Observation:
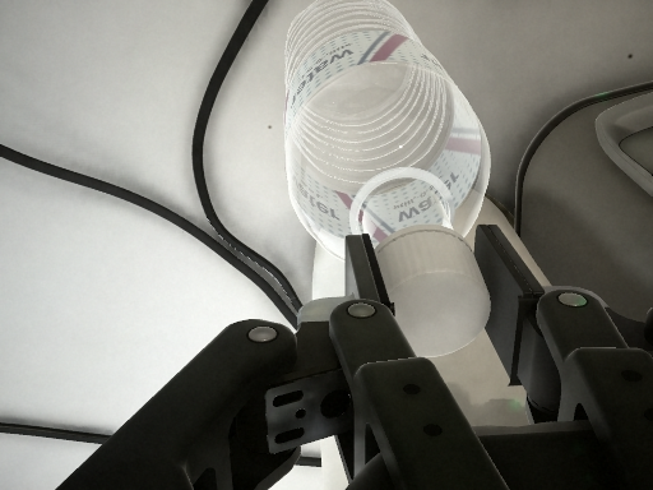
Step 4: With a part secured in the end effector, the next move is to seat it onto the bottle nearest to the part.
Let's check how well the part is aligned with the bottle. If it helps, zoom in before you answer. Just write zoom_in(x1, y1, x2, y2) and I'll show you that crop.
zoom_in(330, 140, 510, 320)
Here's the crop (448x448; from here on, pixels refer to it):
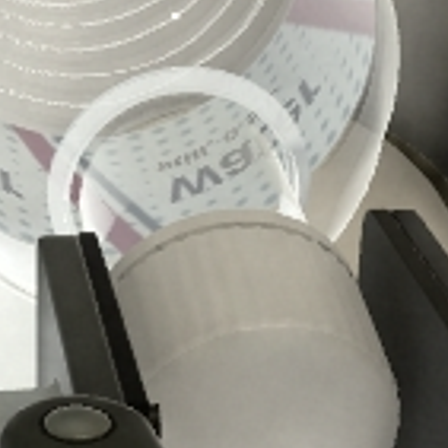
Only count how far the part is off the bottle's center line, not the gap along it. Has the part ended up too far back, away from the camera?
Yes
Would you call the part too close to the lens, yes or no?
No
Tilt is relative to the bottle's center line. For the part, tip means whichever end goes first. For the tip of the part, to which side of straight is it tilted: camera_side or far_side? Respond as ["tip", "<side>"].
["tip", "camera_side"]
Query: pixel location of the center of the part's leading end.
[223, 322]
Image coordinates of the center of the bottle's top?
[203, 270]
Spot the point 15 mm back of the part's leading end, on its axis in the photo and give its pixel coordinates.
[252, 419]
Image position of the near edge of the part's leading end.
[188, 216]
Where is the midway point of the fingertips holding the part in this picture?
[222, 314]
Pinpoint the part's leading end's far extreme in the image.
[254, 418]
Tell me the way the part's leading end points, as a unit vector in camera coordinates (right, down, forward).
[-0.07, -0.58, 0.81]
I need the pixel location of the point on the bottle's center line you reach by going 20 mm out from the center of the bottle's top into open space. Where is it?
[240, 382]
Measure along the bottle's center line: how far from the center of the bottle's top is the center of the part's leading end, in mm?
1.8 mm
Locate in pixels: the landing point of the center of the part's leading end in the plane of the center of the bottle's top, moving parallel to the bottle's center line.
[219, 312]
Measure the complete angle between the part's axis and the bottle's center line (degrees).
5°
